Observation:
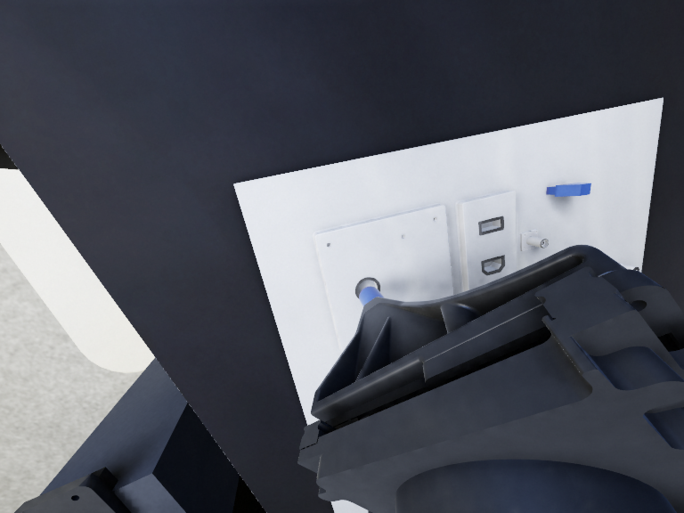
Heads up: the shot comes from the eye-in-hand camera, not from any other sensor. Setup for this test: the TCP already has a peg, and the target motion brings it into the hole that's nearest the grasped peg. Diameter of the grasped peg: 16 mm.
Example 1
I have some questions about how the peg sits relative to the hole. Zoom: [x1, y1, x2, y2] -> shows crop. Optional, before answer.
[310, 240, 410, 340]
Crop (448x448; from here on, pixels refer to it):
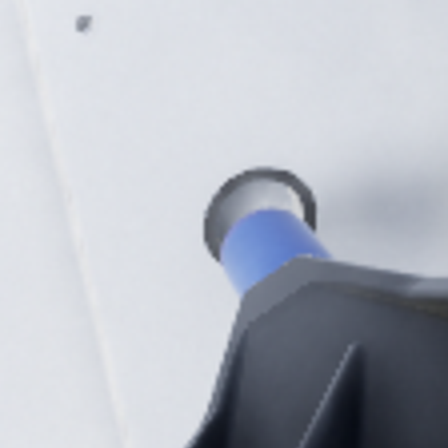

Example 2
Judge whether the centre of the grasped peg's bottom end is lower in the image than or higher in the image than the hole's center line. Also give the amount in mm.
higher, 3 mm

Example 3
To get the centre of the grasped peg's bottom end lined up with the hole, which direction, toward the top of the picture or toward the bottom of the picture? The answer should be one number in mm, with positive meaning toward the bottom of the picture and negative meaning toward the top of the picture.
3

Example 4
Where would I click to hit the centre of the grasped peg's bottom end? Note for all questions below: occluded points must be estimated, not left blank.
[266, 251]

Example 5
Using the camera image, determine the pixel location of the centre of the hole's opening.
[260, 223]

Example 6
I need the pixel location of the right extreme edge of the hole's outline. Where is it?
[304, 220]

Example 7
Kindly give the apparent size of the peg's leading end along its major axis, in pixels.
96 px

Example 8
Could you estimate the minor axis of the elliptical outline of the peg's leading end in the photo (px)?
86 px

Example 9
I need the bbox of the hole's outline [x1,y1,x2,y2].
[215, 180, 304, 265]

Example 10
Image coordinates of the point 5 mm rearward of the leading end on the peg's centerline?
[275, 263]

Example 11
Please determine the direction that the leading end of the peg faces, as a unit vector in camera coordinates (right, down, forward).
[-0.17, -0.23, 0.96]

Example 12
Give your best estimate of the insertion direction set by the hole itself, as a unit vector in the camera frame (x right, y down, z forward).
[-0.18, -0.24, 0.95]

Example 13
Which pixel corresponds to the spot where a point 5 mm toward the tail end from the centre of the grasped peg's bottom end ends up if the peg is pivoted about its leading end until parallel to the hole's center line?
[275, 263]

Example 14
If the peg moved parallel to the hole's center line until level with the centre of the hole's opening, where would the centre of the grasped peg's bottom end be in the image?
[234, 207]
